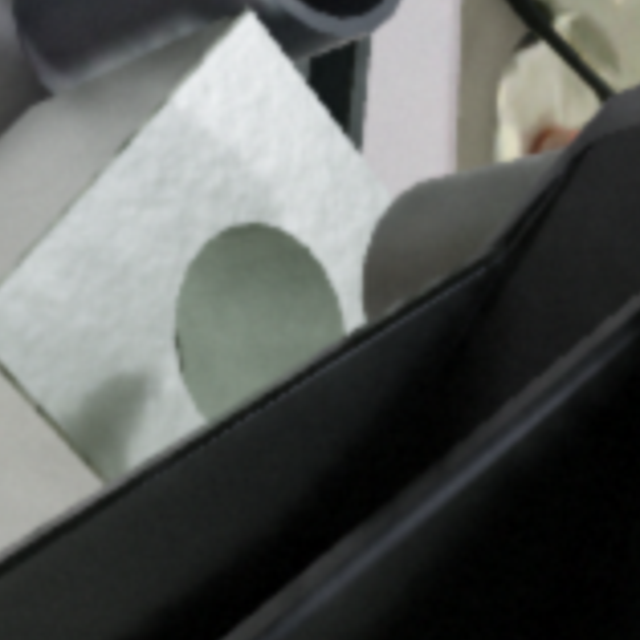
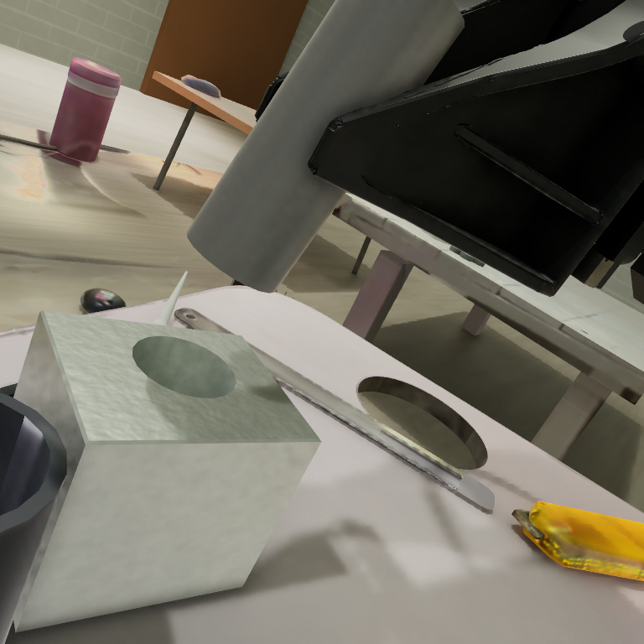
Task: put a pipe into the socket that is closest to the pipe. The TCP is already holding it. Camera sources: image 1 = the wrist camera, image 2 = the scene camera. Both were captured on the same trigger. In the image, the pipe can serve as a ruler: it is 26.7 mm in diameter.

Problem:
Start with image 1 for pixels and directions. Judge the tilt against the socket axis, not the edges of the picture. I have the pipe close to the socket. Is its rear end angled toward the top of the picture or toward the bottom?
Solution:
Bottom
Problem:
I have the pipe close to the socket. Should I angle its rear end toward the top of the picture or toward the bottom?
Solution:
Top
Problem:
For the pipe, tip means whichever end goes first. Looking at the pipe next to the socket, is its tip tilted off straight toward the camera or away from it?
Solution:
Its tip is tilted off away from the camera.
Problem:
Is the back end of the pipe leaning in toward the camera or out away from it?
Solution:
toward
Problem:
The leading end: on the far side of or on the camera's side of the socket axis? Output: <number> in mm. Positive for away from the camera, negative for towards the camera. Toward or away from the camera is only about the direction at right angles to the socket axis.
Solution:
-0.6
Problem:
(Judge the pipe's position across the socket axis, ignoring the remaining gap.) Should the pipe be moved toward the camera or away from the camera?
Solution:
away from the camera
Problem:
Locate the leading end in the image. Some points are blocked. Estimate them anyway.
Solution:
[457, 295]
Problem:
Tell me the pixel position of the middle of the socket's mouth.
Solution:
[265, 334]
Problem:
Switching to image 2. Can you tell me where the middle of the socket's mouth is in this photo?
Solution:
[185, 365]
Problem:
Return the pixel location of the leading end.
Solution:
[232, 260]
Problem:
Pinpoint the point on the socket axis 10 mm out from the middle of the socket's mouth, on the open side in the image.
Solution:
[198, 335]
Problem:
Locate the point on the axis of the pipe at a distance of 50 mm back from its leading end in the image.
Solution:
[348, 90]
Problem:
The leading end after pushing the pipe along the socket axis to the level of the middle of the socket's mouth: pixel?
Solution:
[187, 366]
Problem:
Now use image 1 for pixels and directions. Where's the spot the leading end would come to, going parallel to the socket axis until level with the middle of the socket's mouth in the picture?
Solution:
[262, 335]
